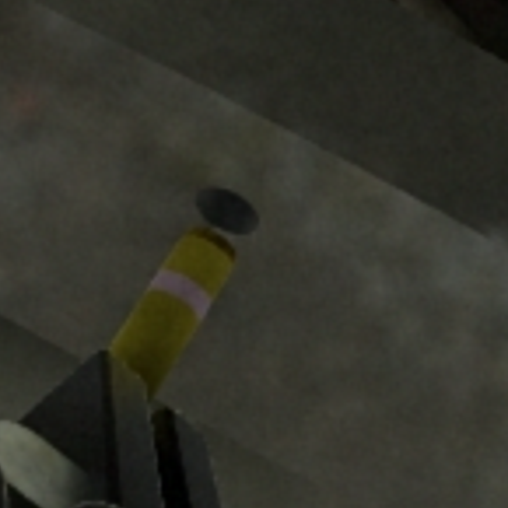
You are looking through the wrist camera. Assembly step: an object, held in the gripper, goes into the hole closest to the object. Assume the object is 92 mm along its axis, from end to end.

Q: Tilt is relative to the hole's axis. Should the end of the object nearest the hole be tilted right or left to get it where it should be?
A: left

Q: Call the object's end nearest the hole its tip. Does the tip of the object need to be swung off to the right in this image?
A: No.

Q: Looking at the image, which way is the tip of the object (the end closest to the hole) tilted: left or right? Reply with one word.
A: right

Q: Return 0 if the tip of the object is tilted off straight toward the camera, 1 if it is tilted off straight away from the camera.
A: 0

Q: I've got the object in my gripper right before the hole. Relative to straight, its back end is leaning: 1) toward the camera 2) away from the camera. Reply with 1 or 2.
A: 2
